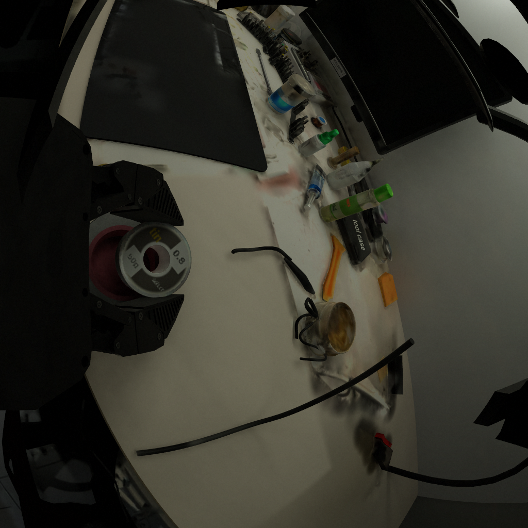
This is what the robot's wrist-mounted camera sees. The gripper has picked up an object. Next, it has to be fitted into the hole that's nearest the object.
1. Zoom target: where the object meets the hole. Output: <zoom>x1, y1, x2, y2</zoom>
<zoom>40, 150, 230, 340</zoom>
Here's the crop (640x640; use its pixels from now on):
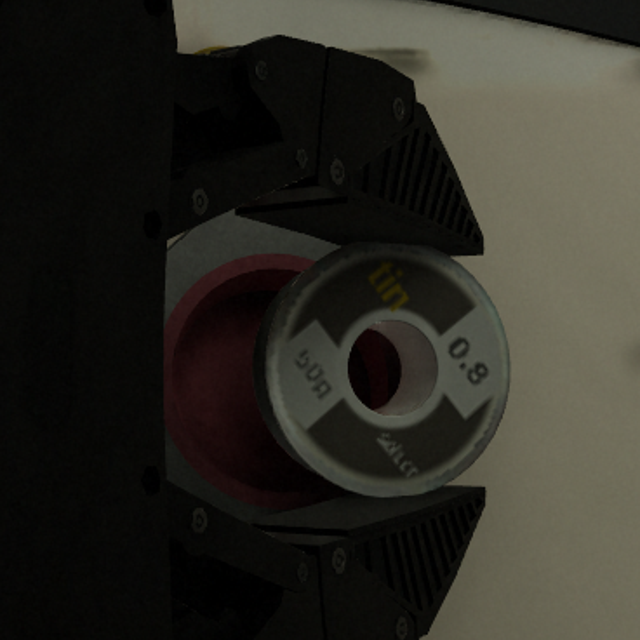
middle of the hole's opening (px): (282, 377)
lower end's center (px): (361, 369)
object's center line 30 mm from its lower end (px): (393, 370)
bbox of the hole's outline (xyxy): [172, 268, 387, 492]
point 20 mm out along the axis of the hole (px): (295, 358)
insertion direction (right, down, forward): [-0.63, 0.22, 0.75]
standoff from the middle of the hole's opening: 10.4 mm
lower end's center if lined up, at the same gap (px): (288, 368)
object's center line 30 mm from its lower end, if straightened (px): (394, 337)
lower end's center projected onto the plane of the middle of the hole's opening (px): (352, 379)
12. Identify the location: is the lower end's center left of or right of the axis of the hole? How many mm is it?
right, 18.8 mm
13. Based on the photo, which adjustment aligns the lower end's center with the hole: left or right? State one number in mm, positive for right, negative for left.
-18.8
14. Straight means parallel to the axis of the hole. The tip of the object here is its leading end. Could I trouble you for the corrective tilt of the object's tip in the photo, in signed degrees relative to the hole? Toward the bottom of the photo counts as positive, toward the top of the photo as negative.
+14°
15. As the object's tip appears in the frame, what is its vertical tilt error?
Tip tilted up
